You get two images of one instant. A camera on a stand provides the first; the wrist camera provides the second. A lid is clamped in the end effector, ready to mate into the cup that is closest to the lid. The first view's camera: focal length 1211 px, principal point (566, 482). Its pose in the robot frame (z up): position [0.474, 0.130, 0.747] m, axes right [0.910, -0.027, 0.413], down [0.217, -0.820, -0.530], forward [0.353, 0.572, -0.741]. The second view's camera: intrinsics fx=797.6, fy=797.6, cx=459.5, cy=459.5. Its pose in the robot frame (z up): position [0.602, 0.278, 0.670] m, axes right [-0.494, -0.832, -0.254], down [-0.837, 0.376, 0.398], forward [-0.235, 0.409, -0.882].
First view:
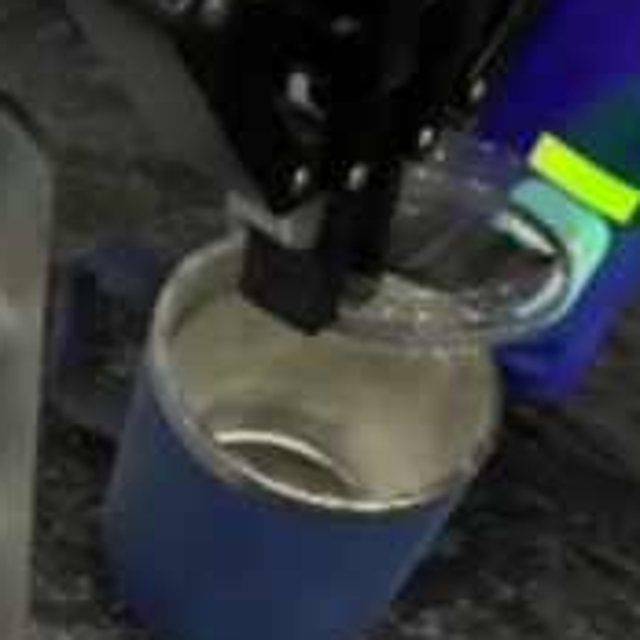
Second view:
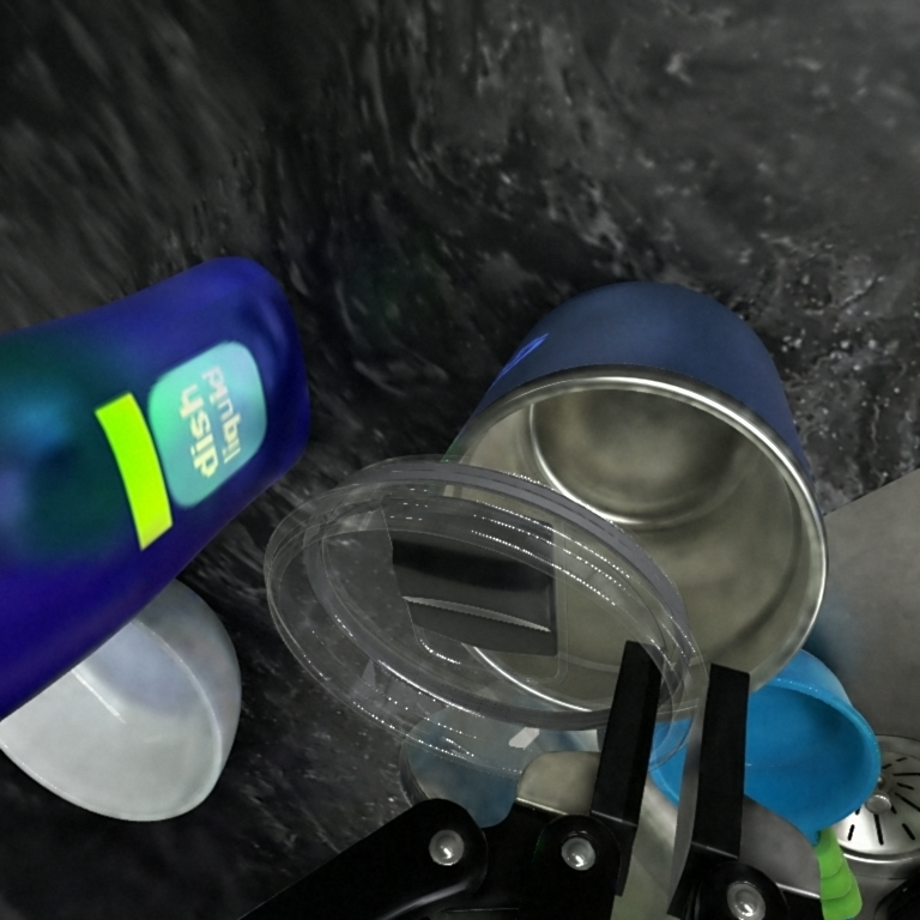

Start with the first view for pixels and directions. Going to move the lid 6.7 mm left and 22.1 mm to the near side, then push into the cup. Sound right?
No. Tilt the lid's back end 17.4° right and 11.1° to the near side, pivoting on its leading end. Then make that move, and push it straight in.
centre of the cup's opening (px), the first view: (339, 357)
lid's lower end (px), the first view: (411, 267)
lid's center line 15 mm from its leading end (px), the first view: (415, 214)
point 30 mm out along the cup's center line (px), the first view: (374, 279)
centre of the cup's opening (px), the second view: (611, 567)
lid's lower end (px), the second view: (492, 595)
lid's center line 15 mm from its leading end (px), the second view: (469, 655)
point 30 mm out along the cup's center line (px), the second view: (597, 648)
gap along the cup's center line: 18.0 mm
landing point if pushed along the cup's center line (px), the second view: (509, 552)
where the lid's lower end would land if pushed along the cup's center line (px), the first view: (389, 312)
